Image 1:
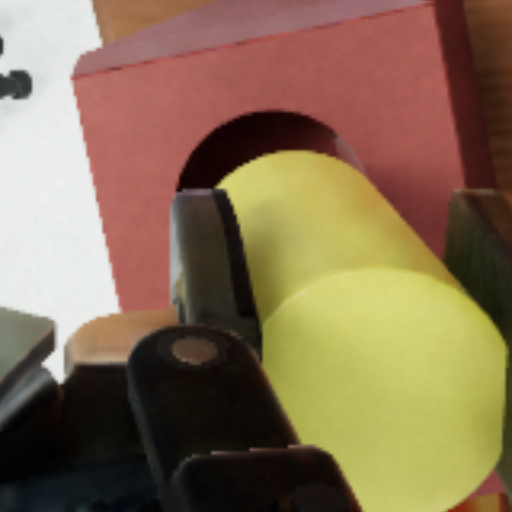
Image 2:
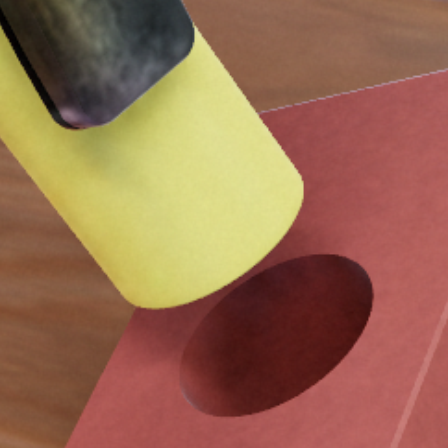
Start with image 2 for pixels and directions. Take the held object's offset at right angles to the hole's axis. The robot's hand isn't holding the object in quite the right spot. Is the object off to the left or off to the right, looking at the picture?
It's off to the right.
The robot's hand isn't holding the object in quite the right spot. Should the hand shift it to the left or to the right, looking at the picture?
It should shift it to the left.
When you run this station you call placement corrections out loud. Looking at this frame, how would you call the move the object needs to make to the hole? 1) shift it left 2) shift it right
1
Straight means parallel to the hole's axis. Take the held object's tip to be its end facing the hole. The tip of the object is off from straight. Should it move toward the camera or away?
away
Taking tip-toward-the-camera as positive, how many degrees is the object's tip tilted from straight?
3 degrees
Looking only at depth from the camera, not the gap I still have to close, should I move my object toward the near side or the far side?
Toward the near side.
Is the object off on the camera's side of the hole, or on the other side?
the other side
